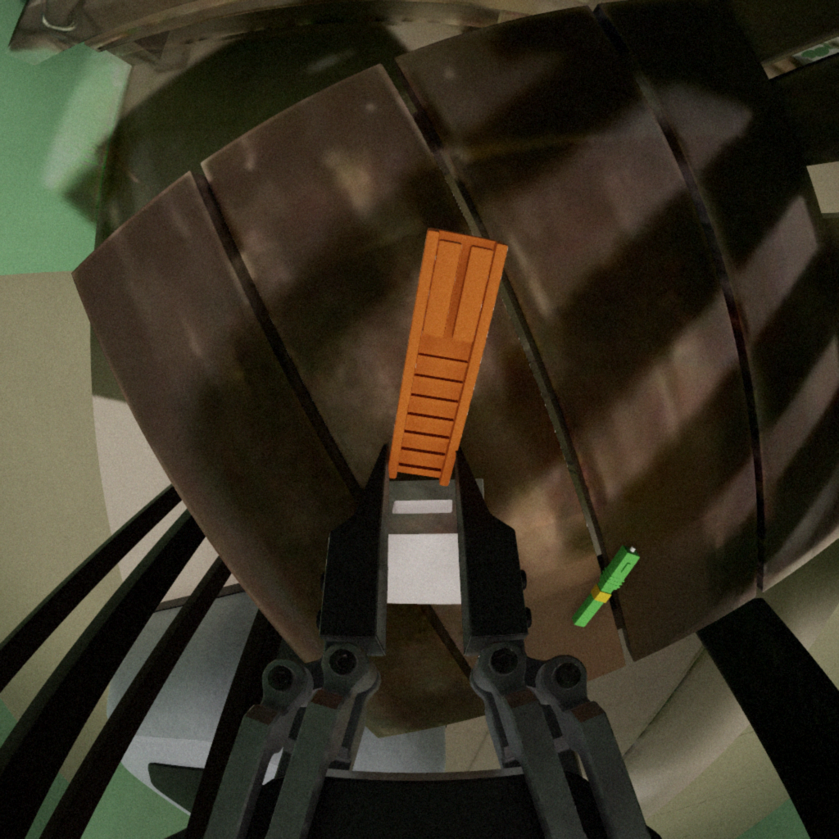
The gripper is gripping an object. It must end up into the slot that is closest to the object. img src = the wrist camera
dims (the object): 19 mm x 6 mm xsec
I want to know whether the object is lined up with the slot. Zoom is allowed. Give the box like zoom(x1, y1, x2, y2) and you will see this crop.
zoom(270, 210, 630, 570)
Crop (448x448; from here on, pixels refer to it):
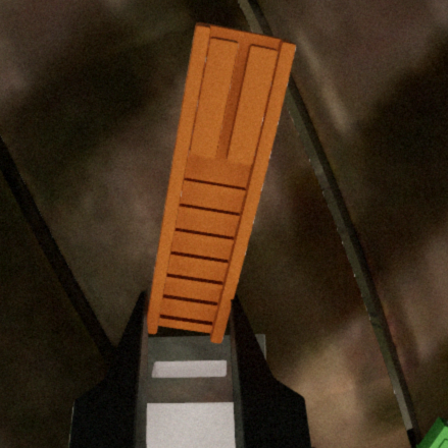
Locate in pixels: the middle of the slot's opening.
(189, 368)
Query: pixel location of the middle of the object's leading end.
(183, 331)
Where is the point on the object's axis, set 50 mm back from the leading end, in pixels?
(224, 138)
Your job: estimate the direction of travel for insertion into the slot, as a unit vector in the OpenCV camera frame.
[0.11, 0.87, 0.48]
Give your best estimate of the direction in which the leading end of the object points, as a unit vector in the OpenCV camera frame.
[-0.16, 0.84, 0.52]
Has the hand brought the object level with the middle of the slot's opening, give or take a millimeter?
No
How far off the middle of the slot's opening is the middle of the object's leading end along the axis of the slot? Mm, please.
13.9 mm
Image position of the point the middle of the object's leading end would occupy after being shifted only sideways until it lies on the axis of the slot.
(183, 326)
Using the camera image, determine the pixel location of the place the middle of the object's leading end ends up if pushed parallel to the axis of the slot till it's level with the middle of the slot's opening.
(189, 374)
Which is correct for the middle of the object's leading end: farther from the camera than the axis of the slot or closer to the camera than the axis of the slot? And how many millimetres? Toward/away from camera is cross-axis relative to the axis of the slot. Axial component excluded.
Closer, 2.1 mm
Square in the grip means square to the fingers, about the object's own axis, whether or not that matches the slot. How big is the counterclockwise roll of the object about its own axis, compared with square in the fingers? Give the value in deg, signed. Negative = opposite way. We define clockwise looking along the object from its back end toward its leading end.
-1.4
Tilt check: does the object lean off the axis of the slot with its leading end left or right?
Left
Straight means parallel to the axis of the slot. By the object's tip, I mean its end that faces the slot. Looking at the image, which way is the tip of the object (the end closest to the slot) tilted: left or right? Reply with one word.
left
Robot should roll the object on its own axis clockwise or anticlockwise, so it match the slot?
clockwise
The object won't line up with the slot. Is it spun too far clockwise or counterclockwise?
It's spun 4.4° too far counterclockwise.
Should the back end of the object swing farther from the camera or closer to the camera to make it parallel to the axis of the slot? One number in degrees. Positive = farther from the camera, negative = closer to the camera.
4.5
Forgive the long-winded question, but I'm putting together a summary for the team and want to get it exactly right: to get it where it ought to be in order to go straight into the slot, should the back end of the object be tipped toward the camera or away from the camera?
Away
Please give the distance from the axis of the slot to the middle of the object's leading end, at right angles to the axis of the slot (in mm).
2.1 mm
